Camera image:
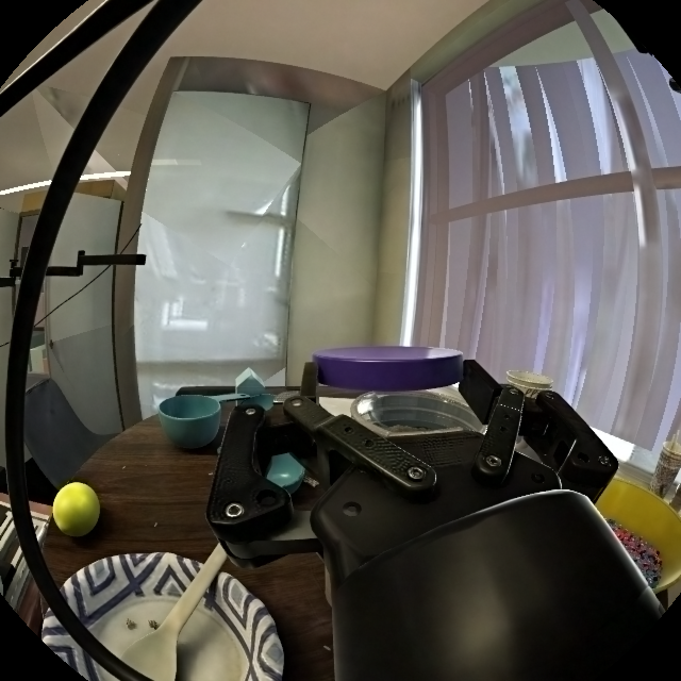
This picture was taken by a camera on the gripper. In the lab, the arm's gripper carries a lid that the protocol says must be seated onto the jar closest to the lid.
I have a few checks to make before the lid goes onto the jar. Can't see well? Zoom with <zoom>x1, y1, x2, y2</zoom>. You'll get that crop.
<zoom>220, 270, 530, 580</zoom>
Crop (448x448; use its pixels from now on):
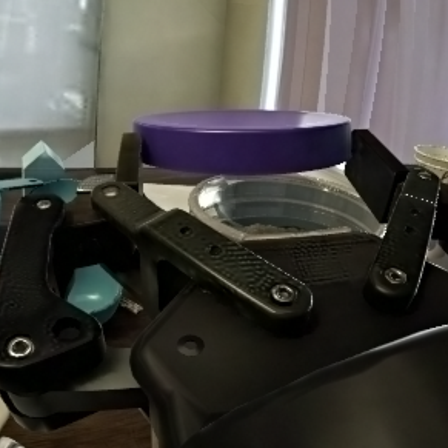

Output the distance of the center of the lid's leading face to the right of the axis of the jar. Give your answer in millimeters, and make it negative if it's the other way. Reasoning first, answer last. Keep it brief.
Leading end at x=241, y=150, jar at x=291, y=201
Gap along the axis ≈ 17.9 mm
Pushed straight on, it lands at x=236, y=189
Its miss has a component of 55.7 px to the left
Scale that way ≈ 2.29 px/mm
Offset = 55.7 / 2.29 = 24.3 mm
So: -24.3

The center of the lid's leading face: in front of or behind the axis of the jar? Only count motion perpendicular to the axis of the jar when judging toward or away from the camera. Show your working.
Leading end at x=241, y=150, jar at x=291, y=201
Gap along the axis ≈ 17.9 mm
Pushed straight on, it lands at x=236, y=189
Its miss has a component of 3.8 px away from the viewer
Scale that way ≈ 0.77 px/mm
Offset = 3.8 / 0.77 = 4.9 mm
So: behind

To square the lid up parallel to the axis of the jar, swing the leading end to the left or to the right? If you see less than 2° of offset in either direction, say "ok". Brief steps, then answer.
Leading end at x=241, y=150
10 mm back along its center line: x=241, y=127
If it were straight, that would be at x=244, y=128
The difference has a component of 2.7 px to the left
At about 2.33 px/mm, that's 2.7 / 2.33 = 1.2 mm
Its upper end leans asin(1.2 / 10) = 7° that way, so its leading end points to the right
So: left

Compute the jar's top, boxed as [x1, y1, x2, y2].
[192, 171, 386, 246]

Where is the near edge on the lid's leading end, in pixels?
x=227, y=175

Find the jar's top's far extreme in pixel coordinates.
x=290, y=173

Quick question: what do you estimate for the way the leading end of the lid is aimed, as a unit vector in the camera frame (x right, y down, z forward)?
[0.01, 1.00, 0.05]
